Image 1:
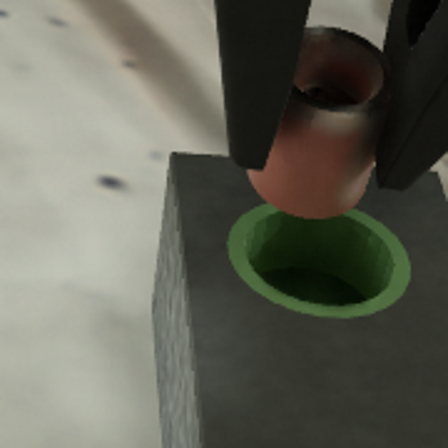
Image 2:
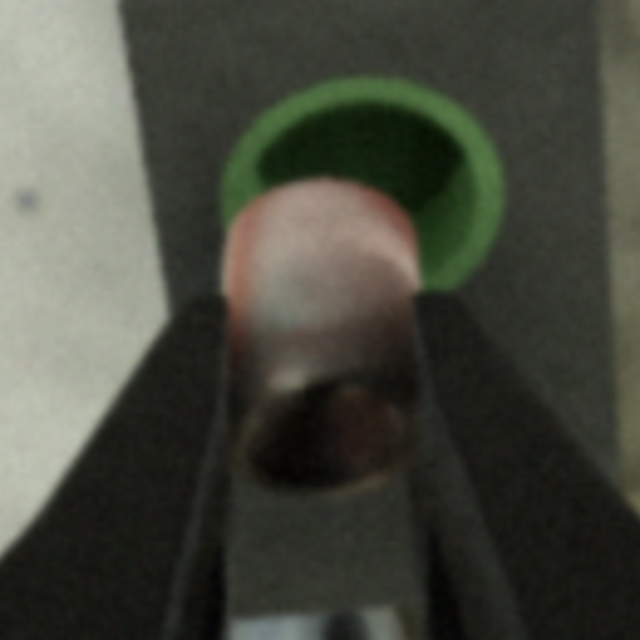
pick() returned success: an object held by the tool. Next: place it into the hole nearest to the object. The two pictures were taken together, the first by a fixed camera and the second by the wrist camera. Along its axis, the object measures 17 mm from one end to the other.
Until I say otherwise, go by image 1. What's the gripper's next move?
Tilt the object's tail end 3 degrees left and 12 degrees away from the camera, pivoting on its leading end. Shift the object 3.8 mm right and 1.5 mm toward the camera. Then push it straight in.
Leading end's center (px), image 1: (306, 172)
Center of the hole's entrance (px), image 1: (320, 255)
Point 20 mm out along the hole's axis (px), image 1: (354, 117)
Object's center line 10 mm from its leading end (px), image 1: (324, 112)
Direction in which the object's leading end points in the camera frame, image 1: [-0.24, 0.51, 0.83]
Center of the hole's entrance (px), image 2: (362, 200)
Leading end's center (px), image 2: (321, 249)
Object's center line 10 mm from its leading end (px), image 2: (324, 355)
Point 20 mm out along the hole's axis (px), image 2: (374, 354)
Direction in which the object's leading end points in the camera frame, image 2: [-0.01, -0.54, 0.84]
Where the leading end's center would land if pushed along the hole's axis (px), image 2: (318, 177)
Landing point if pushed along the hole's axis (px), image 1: (291, 240)
